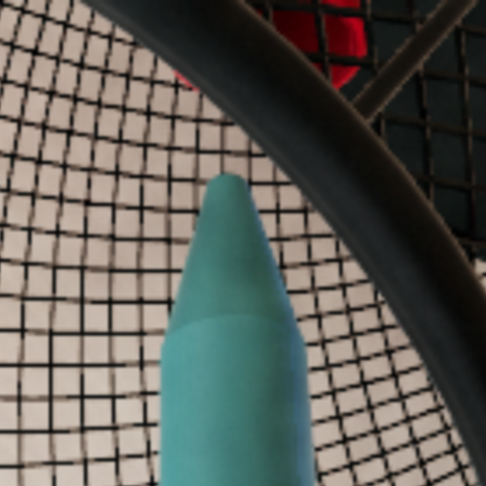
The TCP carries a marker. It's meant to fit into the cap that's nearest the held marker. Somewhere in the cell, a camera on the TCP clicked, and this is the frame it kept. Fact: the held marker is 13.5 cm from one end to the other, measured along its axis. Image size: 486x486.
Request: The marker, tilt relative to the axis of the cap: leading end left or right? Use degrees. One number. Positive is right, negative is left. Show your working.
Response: Leading end at (227, 181)
20 mm back along its center line: (235, 413)
If it were straight, that would be at (216, 411)
The difference has a component of 18.6 px right
At about 13.52 px/mm, that's 18.6 / 13.52 = 1.4 mm
Its rear end leans asin(1.4 / 20) = 4° that way, so its leading end points left
So: -4

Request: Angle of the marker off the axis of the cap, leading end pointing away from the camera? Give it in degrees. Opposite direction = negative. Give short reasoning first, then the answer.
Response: Leading end at (227, 181)
20 mm back along its center line: (235, 413)
If it were straight, that would be at (216, 411)
The difference has a component of 1.3 px away from the camera
At about 6.73 px/mm, that's 1.3 / 6.73 = 0.2 mm
Its rear end leans asin(0.2 / 20) = 1° that way, so its leading end points toward the camera
So: -1
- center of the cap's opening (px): (263, 47)
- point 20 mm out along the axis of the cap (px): (254, 267)
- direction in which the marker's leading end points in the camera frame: [-0.02, -0.95, 0.32]

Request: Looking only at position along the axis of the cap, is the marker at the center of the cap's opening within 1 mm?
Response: no
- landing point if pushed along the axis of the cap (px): (233, 46)
